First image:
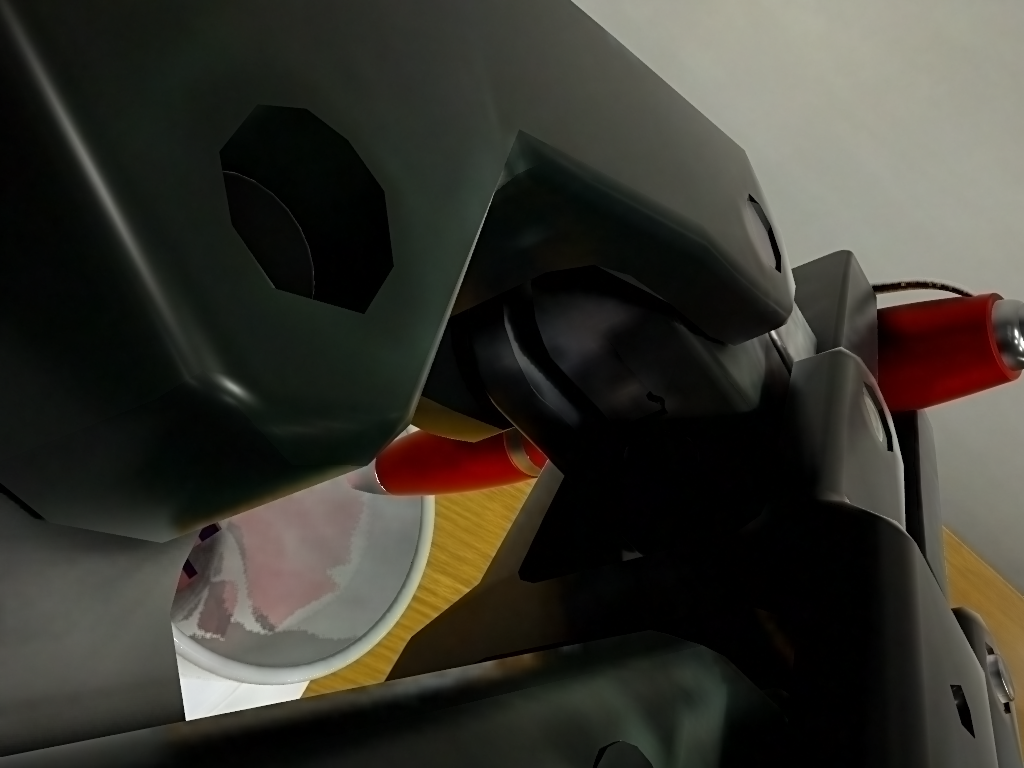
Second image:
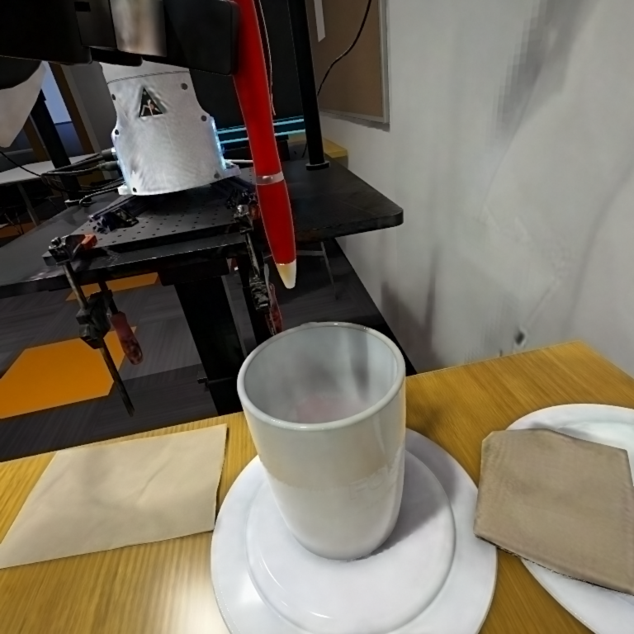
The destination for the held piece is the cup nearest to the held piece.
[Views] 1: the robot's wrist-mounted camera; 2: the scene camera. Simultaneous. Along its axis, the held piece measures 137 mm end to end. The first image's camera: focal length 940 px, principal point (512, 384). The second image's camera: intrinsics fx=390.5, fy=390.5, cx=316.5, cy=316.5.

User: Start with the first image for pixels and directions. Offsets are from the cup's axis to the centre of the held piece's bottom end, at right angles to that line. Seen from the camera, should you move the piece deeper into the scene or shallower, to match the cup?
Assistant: Deeper

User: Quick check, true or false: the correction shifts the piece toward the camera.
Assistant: False
